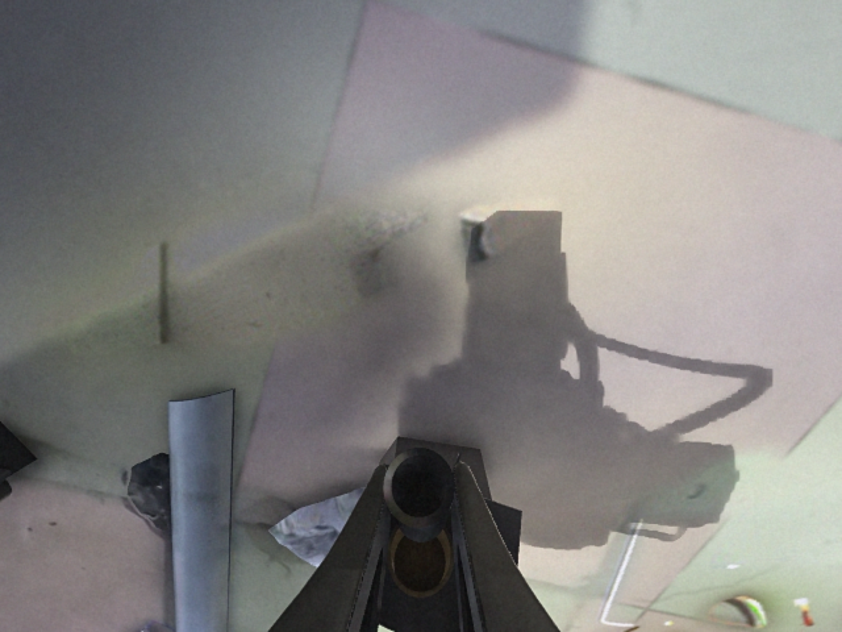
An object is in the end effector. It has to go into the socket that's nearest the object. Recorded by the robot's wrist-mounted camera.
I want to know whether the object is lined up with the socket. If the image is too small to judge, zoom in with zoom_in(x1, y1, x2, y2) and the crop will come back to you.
zoom_in(260, 362, 530, 632)
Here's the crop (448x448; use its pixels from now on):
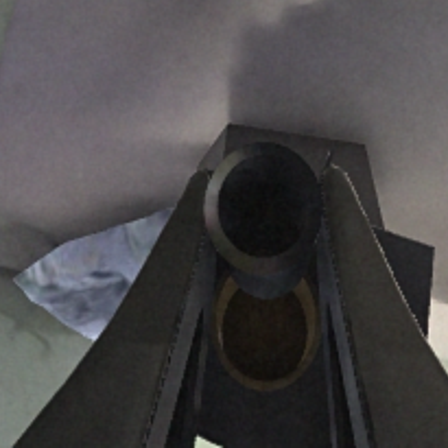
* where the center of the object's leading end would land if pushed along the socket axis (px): (267,246)
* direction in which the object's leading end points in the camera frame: [0.02, 0.65, 0.76]
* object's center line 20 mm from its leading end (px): (265,224)
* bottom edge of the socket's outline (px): (266,381)
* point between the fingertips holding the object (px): (267,190)
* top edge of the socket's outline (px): (266,256)
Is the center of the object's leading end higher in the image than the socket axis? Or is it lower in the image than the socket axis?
higher
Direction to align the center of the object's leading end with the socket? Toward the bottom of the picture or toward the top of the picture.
down
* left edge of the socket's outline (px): (216,314)
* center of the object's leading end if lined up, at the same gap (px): (266,313)
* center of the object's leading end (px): (267,244)
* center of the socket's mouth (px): (266,314)
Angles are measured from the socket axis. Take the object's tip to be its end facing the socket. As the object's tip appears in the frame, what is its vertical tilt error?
Tip tilted up
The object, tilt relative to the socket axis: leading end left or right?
right
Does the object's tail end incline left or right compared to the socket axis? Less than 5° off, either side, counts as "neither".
neither
